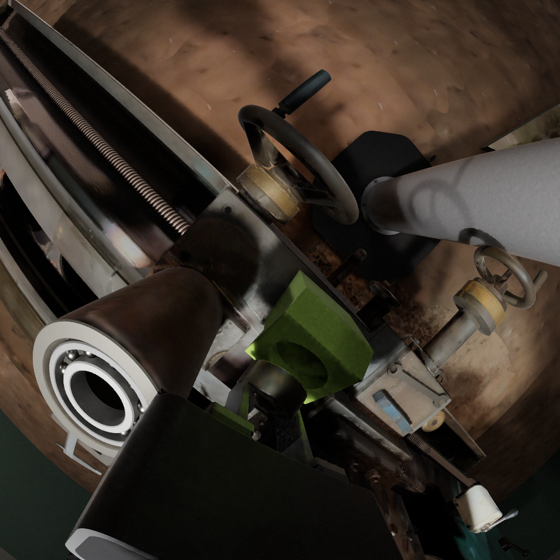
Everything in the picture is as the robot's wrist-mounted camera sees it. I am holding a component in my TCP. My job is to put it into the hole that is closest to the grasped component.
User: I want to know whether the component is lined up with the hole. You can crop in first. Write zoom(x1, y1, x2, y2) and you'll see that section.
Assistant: zoom(210, 280, 360, 430)
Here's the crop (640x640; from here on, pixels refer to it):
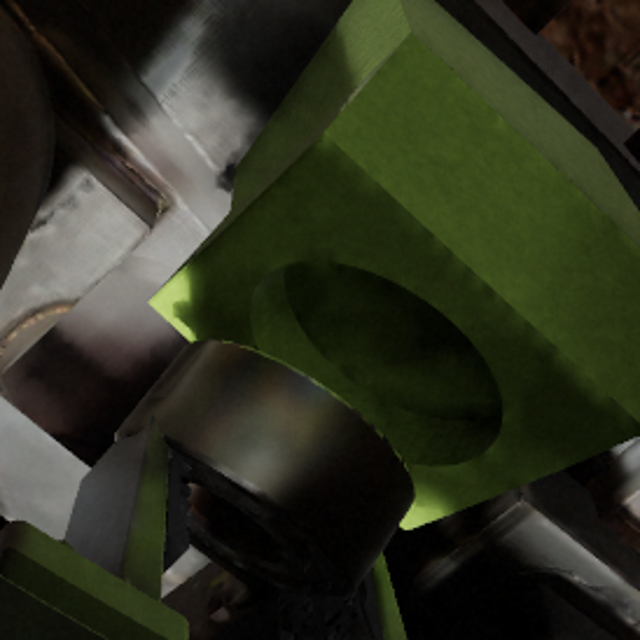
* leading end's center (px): (296, 428)
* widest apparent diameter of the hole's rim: 284 px
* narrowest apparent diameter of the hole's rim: 159 px
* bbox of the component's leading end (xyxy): [182, 336, 418, 510]
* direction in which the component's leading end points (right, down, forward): [0.54, -0.60, 0.59]
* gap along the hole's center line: 22.2 mm
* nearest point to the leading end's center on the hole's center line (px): (313, 451)
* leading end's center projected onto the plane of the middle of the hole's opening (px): (355, 346)
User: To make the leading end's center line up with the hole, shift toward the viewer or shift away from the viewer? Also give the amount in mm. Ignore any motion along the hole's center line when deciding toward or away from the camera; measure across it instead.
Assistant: 3.6 mm away
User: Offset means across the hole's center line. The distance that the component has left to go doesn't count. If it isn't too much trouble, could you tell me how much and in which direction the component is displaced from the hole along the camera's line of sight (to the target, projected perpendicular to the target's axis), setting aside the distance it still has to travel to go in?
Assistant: 3.6 mm toward the camera
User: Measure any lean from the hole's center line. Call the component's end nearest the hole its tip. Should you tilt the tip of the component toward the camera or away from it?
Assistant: away
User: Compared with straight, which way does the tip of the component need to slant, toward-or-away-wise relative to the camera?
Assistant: Away from the camera
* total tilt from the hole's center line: 10°
